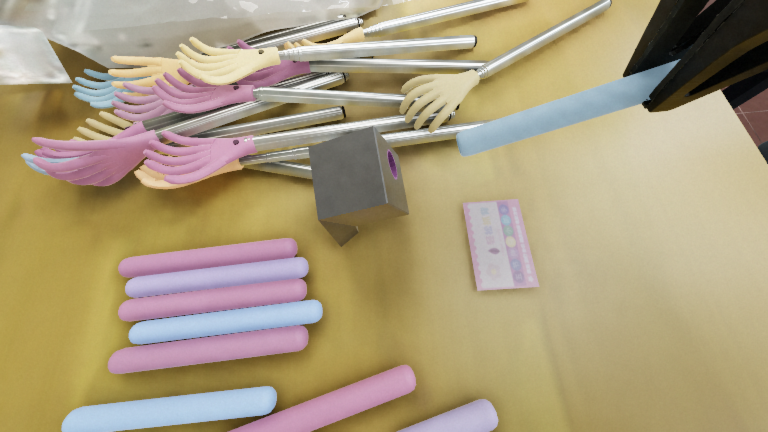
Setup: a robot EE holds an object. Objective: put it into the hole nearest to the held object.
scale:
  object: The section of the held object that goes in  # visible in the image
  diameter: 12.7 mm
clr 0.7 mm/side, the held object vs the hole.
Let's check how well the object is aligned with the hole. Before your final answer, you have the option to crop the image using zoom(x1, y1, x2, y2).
zoom(320, 40, 570, 290)
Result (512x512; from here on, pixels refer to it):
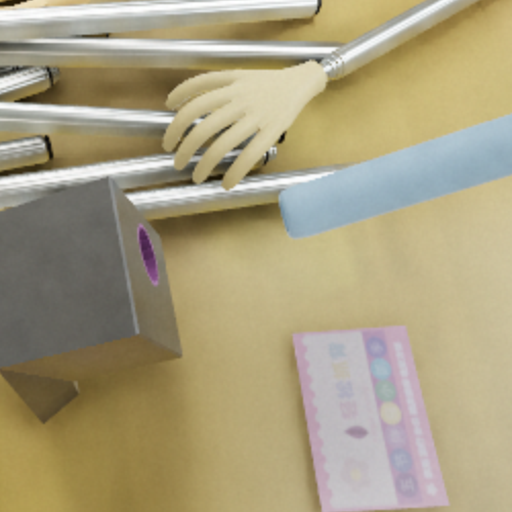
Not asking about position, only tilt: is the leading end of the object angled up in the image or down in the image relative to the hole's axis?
down
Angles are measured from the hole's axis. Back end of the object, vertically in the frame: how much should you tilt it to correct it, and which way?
2°, down
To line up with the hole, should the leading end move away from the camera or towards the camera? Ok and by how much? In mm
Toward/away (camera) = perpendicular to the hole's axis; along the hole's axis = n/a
Can't tell exactly from this view: somewhere between 8.0 mm towards and 3.0 mm away. I'd look again from closer, or from another side.
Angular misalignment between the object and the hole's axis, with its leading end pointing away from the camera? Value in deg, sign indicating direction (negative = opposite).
-3
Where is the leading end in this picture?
(284, 216)
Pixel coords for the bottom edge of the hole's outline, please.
(155, 282)
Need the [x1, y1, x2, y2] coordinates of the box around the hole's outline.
[139, 227, 157, 282]
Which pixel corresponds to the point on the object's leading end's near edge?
(286, 216)
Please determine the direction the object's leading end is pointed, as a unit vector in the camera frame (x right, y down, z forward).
[-0.94, 0.26, 0.23]
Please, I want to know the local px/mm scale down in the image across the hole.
4.0
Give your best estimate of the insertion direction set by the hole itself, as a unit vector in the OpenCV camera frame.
[-0.94, 0.21, 0.28]
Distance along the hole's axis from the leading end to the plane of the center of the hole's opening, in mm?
34.0 mm
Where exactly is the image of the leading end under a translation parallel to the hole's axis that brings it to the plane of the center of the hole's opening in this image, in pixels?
(150, 253)
